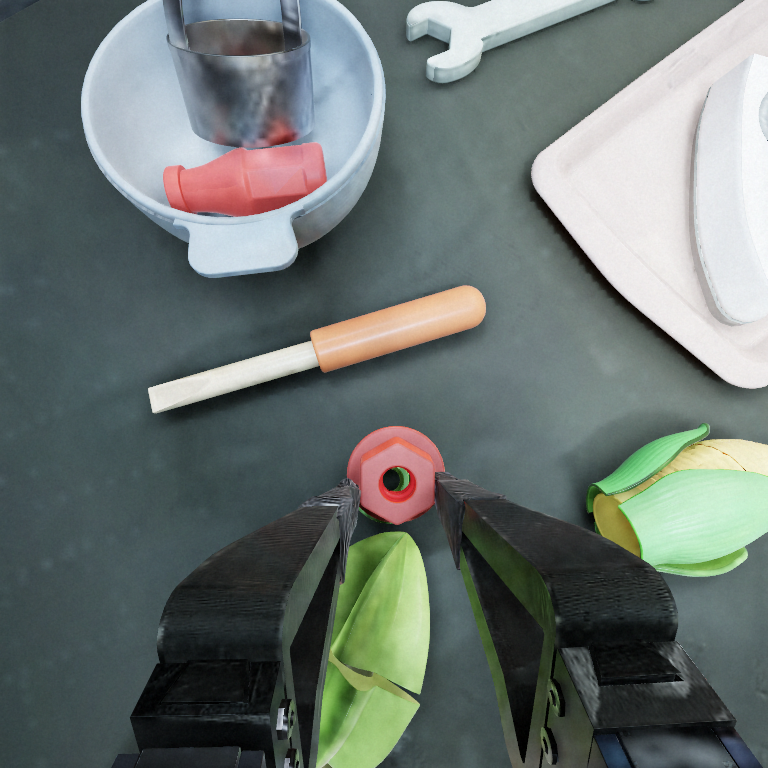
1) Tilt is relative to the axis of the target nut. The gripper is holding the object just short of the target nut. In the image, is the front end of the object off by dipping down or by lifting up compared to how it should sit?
up
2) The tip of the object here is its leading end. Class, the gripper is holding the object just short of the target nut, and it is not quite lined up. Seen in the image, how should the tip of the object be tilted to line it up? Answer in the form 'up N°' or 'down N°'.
down 16°
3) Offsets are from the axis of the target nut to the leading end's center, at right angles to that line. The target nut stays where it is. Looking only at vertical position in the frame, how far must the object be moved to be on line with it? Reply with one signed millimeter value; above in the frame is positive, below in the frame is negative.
-2.4 mm
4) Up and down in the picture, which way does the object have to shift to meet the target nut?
Down
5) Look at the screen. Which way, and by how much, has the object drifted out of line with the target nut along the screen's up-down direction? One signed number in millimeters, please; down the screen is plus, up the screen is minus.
-2.4 mm
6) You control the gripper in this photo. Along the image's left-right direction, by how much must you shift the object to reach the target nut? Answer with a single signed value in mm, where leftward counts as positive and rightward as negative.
+2.4 mm
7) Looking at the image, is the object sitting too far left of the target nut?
No
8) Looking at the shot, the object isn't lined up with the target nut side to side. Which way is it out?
Right
